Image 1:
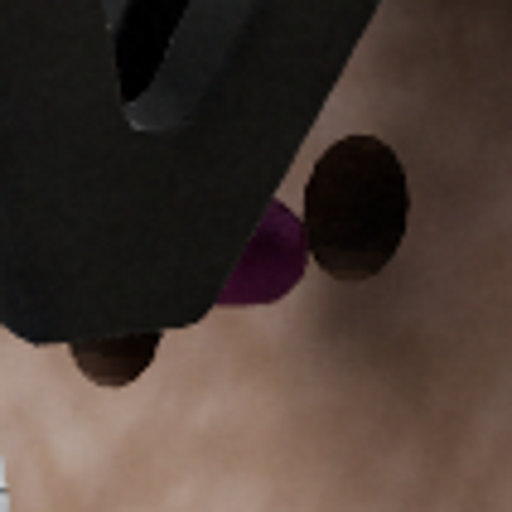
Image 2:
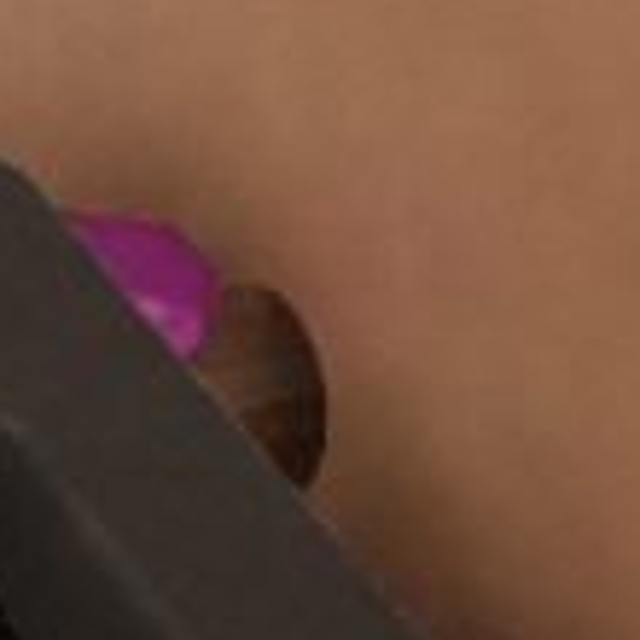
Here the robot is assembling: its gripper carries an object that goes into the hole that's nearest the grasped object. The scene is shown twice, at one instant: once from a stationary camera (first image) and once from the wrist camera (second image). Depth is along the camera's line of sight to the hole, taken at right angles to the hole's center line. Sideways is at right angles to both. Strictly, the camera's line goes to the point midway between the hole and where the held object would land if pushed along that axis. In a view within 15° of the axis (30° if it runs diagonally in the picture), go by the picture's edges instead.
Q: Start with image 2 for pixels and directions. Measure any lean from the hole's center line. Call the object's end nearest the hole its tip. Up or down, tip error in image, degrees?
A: Down 9°
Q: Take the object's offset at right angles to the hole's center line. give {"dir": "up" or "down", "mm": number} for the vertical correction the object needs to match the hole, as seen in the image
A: {"dir": "down", "mm": 4}
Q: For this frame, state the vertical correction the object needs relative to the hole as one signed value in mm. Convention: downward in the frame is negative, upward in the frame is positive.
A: -4 mm
